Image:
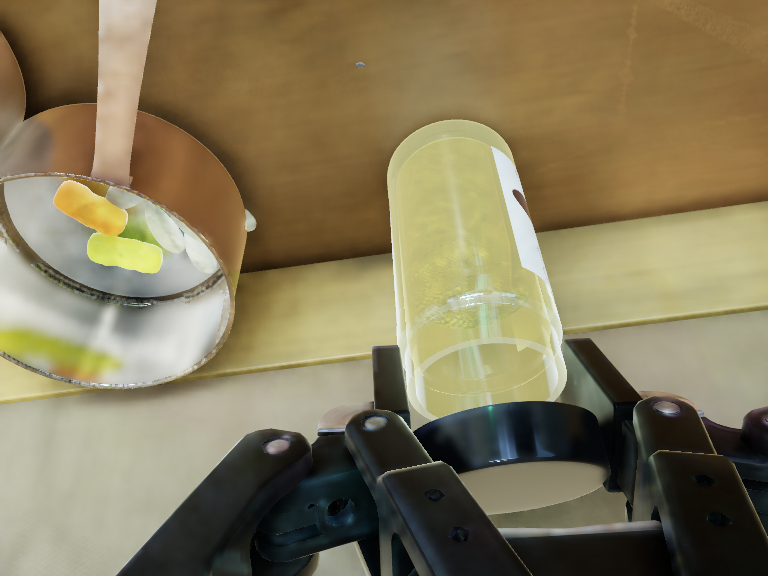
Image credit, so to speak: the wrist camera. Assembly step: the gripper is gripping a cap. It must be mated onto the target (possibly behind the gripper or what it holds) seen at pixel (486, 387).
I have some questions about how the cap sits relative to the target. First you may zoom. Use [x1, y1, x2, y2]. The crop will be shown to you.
[320, 240, 620, 540]
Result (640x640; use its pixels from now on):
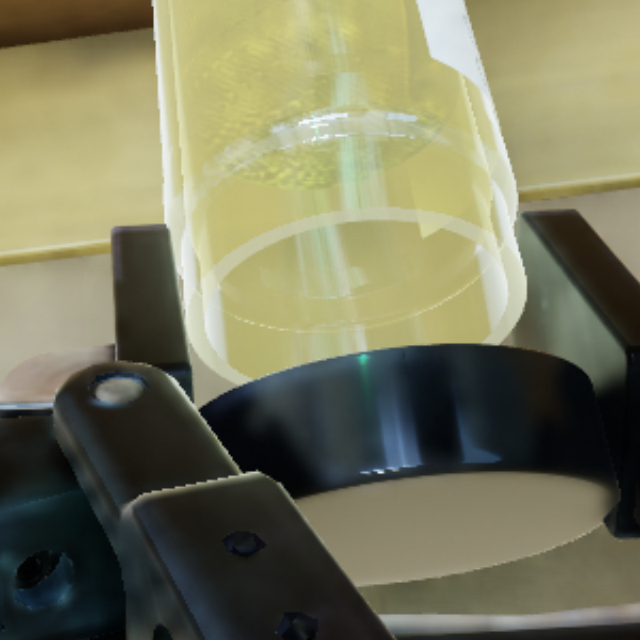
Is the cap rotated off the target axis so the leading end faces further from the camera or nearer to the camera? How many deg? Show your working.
If it were straight, the cap would be seen about 61° from end-on
It's seen about 72° from end-on
Its tail end leans 72 - 61 = 11° further from the camera, so its leading end points nearer to the camera
=> 11° nearer
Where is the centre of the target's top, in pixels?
(355,313)
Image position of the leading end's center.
(380,422)
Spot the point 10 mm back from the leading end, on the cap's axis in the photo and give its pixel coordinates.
(398,516)
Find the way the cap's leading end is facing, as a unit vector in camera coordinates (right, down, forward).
[-0.08, -0.85, 0.53]
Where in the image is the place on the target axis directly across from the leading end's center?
(374,423)
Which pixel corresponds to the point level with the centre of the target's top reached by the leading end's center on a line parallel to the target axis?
(361,312)
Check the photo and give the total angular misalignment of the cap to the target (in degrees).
11
